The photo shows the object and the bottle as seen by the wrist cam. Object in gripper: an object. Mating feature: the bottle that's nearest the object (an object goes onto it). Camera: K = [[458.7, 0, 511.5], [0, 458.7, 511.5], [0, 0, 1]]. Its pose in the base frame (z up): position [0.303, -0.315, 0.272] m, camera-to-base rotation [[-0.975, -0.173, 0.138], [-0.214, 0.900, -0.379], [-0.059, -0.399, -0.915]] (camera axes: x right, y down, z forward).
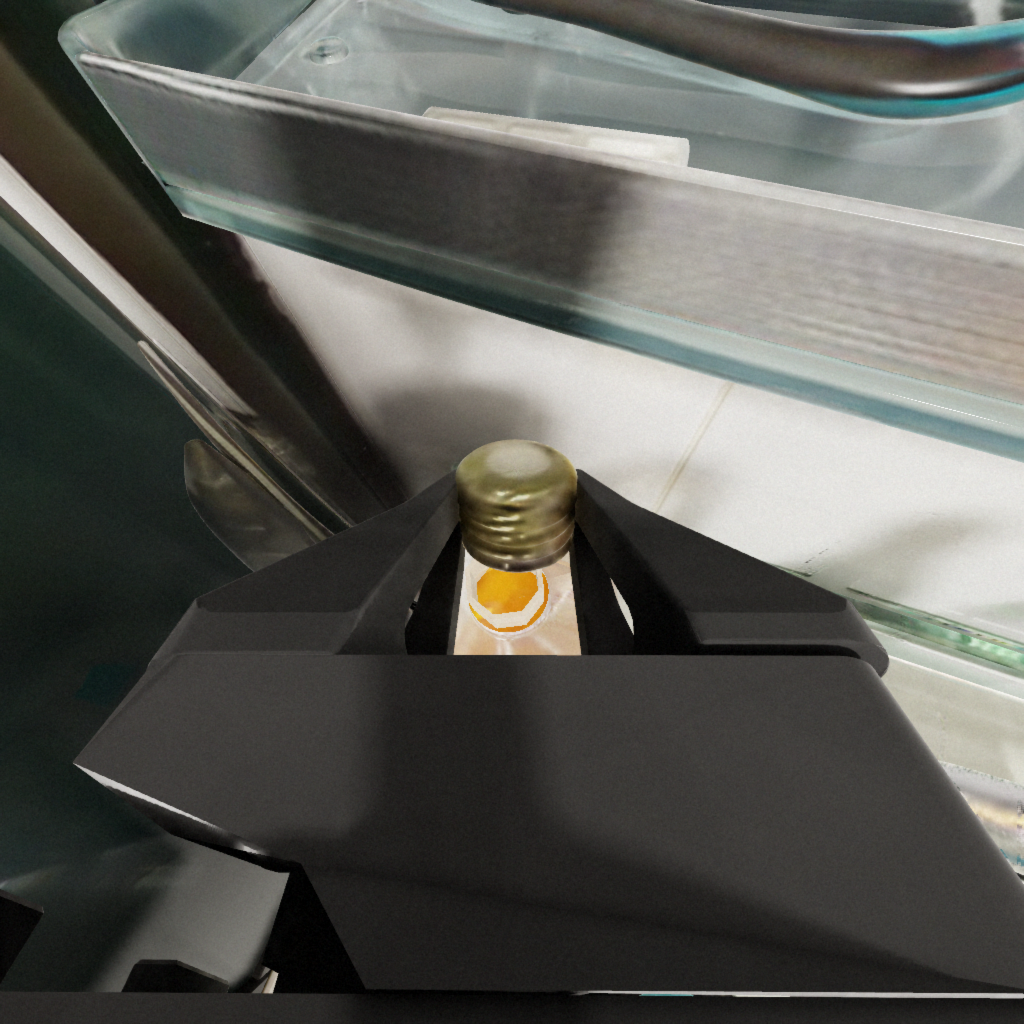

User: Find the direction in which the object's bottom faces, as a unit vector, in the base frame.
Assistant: [-0.04, 0.43, -0.90]
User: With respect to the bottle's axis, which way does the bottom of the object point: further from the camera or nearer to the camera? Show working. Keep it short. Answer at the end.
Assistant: Bottom at (517, 529)
10 mm back along its center line: (517, 499)
If it were straight, that would be at (515, 514)
The difference has a component of 15.9 px further from the camera
At about 3.87 px/mm, that's 15.9 / 3.87 = 4.1 mm
Its tail end leans asin(4.1 / 10) = 24° that way, so its bottom points nearer to the camera
So: Nearer
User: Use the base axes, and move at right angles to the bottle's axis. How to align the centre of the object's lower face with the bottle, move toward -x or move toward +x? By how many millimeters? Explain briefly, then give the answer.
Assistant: Move to the right ≈ -6.0 mm, along [-0.92, -0.39, 0.00]
Move further from the camera ≈ -6.3 mm, along [0.39, -0.92, 0.00]
x: -6.0 × -0.92 + -6.3 × 0.39 = 3.1 mm
So: 3.1 mm +x
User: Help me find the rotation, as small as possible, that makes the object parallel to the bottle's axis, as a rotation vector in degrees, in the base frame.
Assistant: [-26, -2, 0]
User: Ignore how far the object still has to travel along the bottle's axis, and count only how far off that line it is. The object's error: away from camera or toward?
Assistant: Away from the camera.
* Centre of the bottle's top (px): (504, 578)
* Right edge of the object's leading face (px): (572, 524)
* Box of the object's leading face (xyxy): [460, 494, 574, 572]
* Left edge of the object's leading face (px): (460, 535)
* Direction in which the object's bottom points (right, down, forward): [0.00, 0.75, 0.66]
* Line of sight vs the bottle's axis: 16°
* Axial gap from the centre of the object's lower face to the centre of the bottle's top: 19.4 mm
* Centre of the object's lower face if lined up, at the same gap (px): (498, 557)
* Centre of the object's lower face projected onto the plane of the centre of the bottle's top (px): (520, 554)
